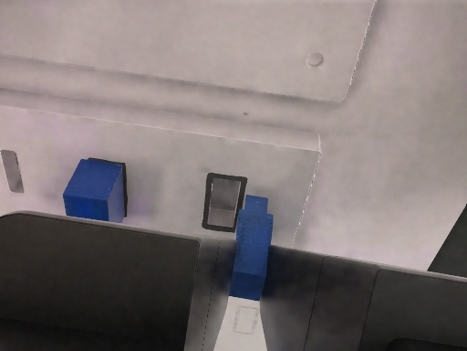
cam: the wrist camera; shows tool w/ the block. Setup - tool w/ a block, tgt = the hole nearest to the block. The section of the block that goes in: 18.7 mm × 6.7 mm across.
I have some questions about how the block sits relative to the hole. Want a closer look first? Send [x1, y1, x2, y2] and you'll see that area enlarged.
[170, 150, 350, 330]
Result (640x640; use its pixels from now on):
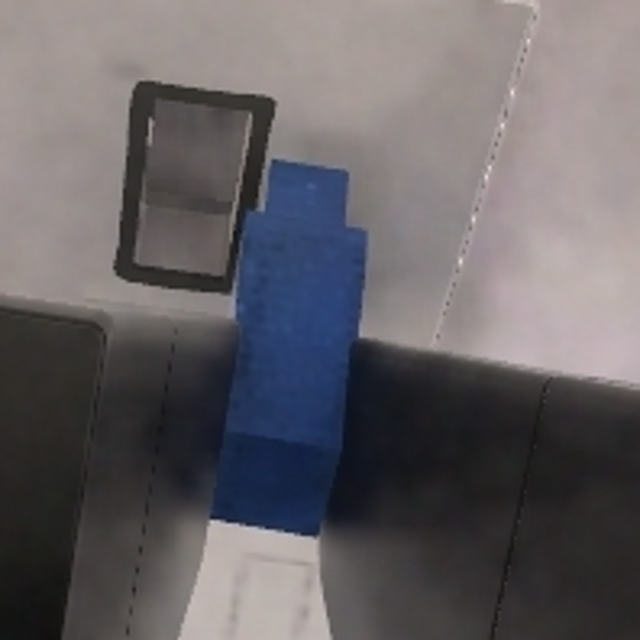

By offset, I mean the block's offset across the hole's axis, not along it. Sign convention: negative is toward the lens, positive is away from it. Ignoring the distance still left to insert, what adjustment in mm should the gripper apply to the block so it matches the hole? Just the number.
-1.5

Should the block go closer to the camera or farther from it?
Closer
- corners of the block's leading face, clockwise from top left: (270, 158), (349, 170), (312, 334), (239, 322)
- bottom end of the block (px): (292, 249)

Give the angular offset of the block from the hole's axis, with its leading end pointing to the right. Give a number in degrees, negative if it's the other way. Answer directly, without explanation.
0

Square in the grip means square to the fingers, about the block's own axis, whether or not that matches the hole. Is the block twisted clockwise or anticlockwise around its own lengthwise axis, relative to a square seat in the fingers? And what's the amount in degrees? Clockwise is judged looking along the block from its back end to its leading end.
0°
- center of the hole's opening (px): (190, 194)
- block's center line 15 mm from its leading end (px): (282, 375)
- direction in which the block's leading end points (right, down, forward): [0.08, -0.58, 0.81]

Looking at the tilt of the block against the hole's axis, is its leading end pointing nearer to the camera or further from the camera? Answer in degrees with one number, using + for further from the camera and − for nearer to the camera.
5

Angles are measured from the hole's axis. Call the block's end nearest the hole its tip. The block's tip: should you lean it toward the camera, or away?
toward
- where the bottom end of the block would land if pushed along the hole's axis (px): (294, 218)
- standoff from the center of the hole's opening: 3.8 mm

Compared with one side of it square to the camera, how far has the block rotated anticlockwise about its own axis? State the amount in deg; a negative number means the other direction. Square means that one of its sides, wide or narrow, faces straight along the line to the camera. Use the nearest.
-6
